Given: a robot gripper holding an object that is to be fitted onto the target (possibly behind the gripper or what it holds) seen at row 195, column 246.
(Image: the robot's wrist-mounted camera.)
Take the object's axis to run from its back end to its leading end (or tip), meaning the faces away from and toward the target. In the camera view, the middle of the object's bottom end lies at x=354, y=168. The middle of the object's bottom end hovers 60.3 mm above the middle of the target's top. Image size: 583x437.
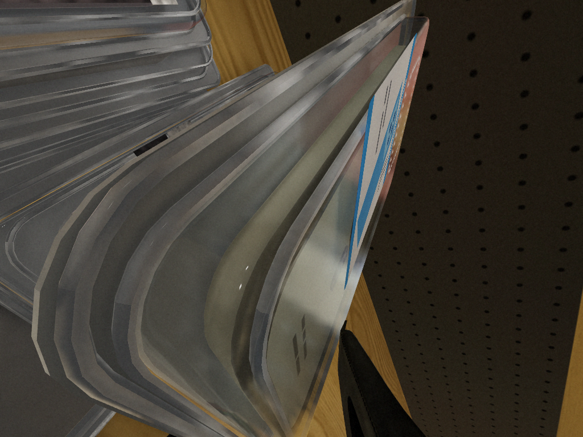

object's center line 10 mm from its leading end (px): x=377, y=173
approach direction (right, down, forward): [-0.81, 0.06, 0.58]
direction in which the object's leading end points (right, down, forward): [-0.90, -0.25, 0.36]
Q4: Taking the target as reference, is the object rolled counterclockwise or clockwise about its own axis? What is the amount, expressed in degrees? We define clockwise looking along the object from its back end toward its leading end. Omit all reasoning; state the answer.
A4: counterclockwise, 1°
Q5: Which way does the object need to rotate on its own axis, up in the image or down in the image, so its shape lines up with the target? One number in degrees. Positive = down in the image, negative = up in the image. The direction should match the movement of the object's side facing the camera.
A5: -1
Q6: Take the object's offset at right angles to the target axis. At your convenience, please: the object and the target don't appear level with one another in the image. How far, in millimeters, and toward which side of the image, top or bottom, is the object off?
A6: Toward the top, 4.3 mm
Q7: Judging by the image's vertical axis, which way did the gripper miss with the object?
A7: Up
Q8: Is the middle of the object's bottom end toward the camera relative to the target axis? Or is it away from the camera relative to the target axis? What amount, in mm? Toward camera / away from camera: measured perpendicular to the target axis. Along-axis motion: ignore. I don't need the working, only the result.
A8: away, 8.0 mm
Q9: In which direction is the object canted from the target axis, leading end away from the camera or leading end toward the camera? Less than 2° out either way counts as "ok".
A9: toward
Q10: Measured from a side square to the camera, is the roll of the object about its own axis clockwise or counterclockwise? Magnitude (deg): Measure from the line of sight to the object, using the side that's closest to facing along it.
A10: counterclockwise, 33°
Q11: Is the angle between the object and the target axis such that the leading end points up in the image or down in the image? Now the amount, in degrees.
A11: up, 20°
